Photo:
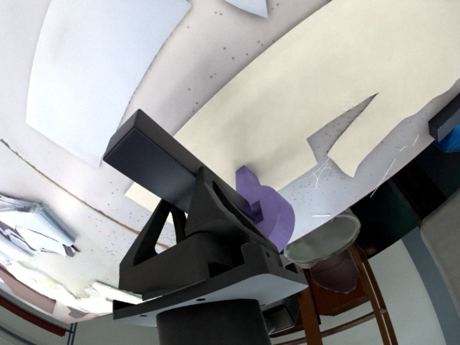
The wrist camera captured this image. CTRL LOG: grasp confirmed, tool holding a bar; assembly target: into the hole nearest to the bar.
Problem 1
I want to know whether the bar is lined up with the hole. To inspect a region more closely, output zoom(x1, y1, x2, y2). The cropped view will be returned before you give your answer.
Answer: zoom(170, 130, 340, 300)
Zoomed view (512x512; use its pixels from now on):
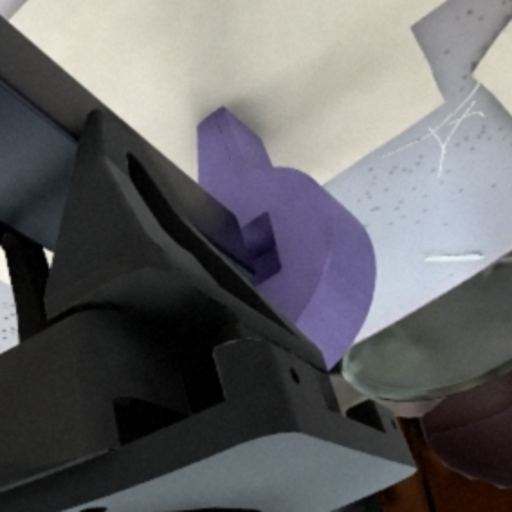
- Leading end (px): [206, 268]
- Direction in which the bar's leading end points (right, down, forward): [0.56, 0.51, 0.65]
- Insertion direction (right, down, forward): [0.68, 0.55, 0.48]
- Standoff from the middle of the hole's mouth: 0.0065 m
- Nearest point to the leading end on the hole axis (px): [222, 256]
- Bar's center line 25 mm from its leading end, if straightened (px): [155, 234]
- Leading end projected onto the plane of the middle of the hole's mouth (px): [218, 276]

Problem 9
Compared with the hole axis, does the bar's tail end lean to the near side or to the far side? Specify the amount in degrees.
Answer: 13° to the near side

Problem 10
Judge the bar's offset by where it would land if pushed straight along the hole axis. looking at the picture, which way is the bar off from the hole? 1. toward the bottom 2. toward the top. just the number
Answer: 1

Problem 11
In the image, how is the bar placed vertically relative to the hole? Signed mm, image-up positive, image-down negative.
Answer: -6.5 mm

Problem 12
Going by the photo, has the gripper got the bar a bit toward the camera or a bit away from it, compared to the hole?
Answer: A bit away from the camera, 3.8 mm.

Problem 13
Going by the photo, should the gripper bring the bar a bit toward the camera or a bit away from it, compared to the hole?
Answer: A bit toward the camera, 3.8 mm.

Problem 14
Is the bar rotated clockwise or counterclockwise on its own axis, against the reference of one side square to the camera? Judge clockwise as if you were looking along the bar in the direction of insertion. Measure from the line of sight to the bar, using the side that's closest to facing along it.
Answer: Clockwise
